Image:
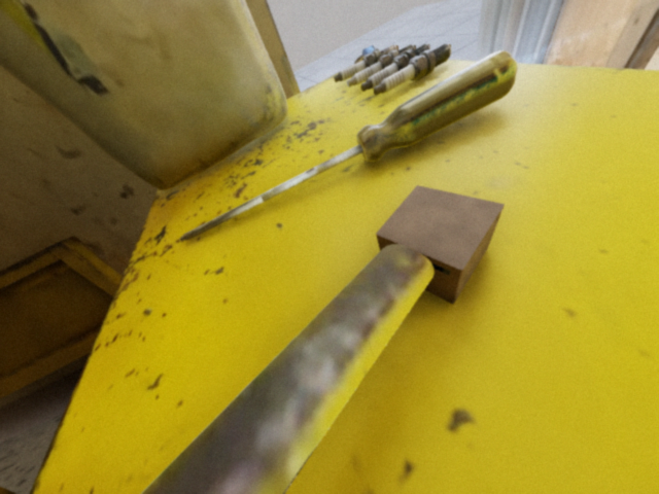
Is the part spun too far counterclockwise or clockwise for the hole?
Clockwise

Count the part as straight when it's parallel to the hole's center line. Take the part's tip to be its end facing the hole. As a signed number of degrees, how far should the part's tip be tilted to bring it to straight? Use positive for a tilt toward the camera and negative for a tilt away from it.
+15°

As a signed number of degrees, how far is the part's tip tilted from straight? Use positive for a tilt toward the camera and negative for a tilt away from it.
-15°

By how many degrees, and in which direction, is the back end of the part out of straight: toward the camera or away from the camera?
15°, toward the camera

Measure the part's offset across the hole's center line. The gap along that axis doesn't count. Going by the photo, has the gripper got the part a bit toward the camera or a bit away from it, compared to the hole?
A bit toward the camera, 7 mm.
